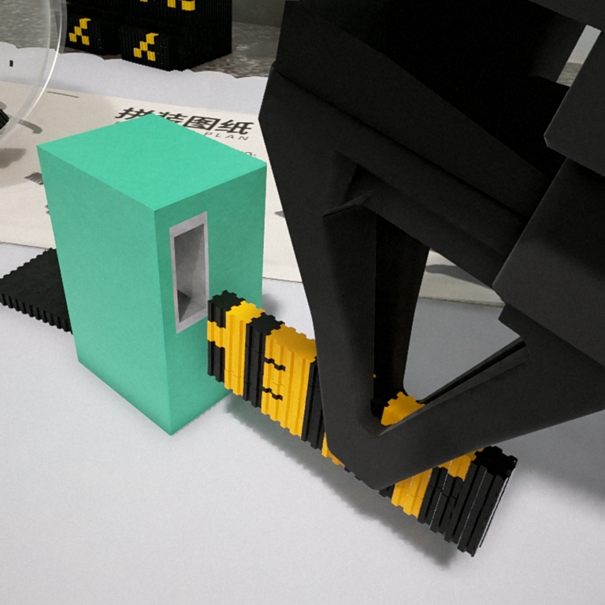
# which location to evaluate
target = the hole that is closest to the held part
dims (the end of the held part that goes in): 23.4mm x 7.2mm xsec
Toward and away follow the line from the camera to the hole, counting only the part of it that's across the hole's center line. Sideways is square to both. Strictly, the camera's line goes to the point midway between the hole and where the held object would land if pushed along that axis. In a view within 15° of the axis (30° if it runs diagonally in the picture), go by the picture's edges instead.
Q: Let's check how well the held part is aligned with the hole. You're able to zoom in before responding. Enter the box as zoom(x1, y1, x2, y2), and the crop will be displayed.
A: zoom(120, 180, 490, 550)
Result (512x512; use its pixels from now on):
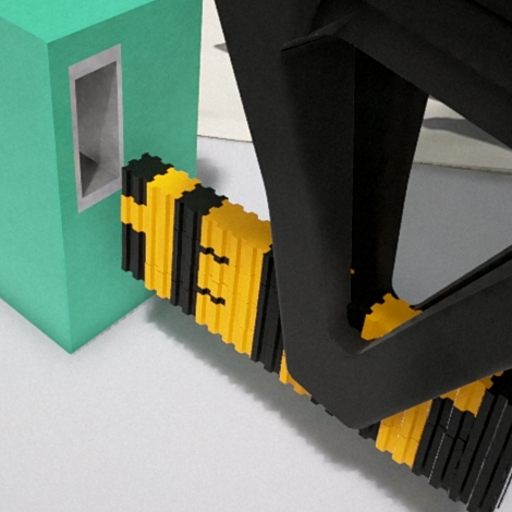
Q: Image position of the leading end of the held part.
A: (132, 211)
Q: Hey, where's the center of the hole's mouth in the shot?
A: (98, 131)
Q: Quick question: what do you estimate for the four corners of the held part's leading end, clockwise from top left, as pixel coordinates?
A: (118, 166), (147, 151), (145, 251), (118, 267)
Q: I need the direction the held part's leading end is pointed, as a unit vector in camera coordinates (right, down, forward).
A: [-0.76, -0.42, 0.50]
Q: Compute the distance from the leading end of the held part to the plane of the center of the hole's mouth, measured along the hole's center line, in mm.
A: 9.4 mm
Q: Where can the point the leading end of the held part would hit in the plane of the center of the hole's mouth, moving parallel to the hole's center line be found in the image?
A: (97, 188)
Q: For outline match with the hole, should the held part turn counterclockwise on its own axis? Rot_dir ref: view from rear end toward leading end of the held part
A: yes
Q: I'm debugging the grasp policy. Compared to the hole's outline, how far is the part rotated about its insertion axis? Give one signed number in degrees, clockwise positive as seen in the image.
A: 2°
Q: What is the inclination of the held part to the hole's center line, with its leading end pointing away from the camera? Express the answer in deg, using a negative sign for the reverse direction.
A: 1
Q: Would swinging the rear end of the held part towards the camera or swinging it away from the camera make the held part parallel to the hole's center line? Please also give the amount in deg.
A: away, 1°
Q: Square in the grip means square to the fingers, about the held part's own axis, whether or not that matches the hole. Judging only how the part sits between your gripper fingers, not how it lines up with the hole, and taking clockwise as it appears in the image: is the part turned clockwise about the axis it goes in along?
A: No
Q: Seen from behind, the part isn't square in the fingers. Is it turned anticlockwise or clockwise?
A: anticlockwise
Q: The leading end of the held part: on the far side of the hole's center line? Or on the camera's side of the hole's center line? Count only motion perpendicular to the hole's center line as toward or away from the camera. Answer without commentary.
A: far side
